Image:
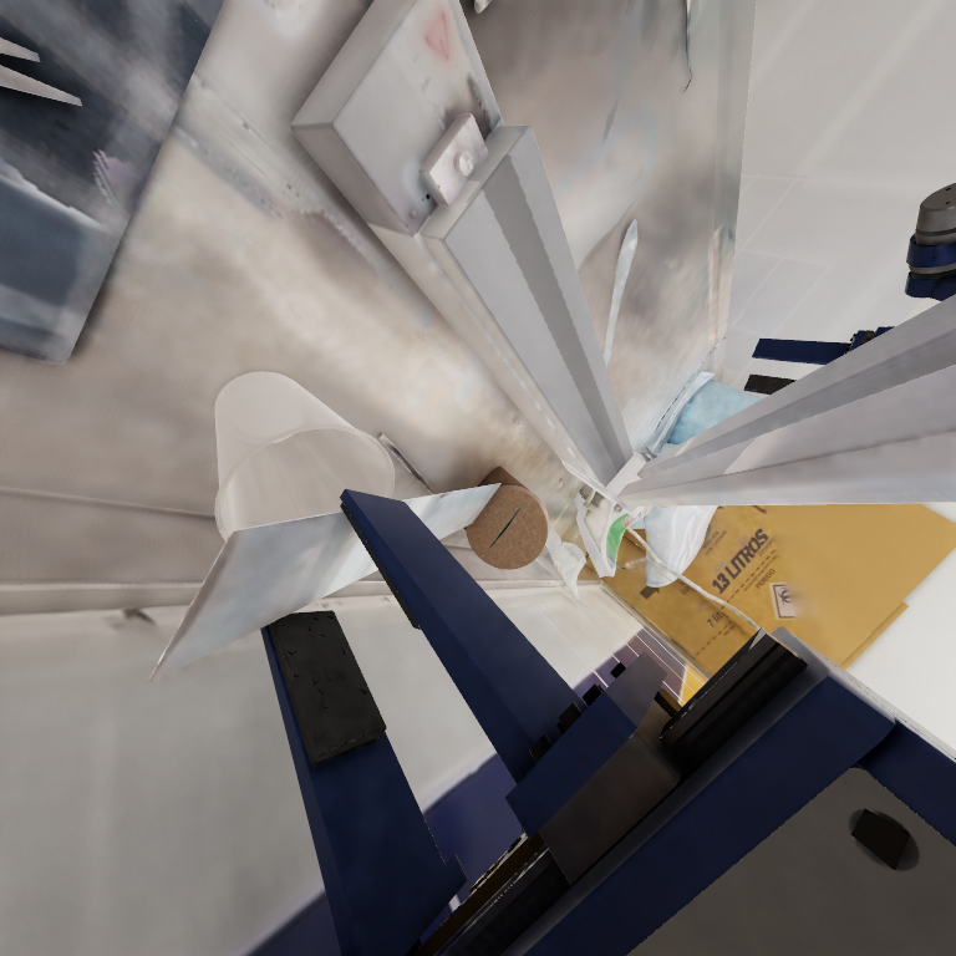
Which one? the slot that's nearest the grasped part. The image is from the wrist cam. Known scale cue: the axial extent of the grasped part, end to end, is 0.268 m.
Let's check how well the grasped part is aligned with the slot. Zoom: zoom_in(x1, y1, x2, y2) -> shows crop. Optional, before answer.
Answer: zoom_in(400, 400, 570, 570)
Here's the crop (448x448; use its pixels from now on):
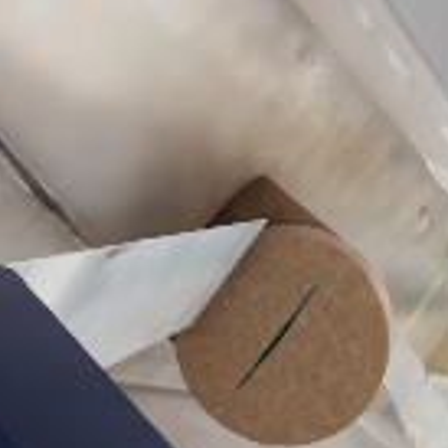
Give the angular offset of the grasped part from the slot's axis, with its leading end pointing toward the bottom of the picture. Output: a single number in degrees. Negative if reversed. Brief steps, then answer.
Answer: Leading end at (228, 272)
50 mm back along its center line: (187, 287)
If it were straight, that would be at (190, 289)
The difference has a component of 2.1 px toward the top of the picture
At about 3.11 px/mm, that's 2.1 / 3.11 = 0.7 mm
Its tail end leans asin(0.7 / 50) = 1° that way, so its leading end points toward the bottom of the picture
So: +1
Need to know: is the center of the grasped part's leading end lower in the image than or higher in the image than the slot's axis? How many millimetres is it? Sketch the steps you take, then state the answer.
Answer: Leading end at (228, 272), slot at (277, 338)
Gap along the axis ≈ 0.4 mm
Pushed straight in, it lands at (229, 272)
Its miss has a component of 64.0 px toward the top of the picture
Scale that way ≈ 2.68 px/mm
Offset = 64.0 / 2.68 = 23.9 mm
So: 23.9 mm higher
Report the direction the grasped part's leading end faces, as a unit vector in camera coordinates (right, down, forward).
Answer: [0.29, -0.02, 0.96]
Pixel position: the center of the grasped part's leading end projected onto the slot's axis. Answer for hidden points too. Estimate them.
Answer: (277, 338)
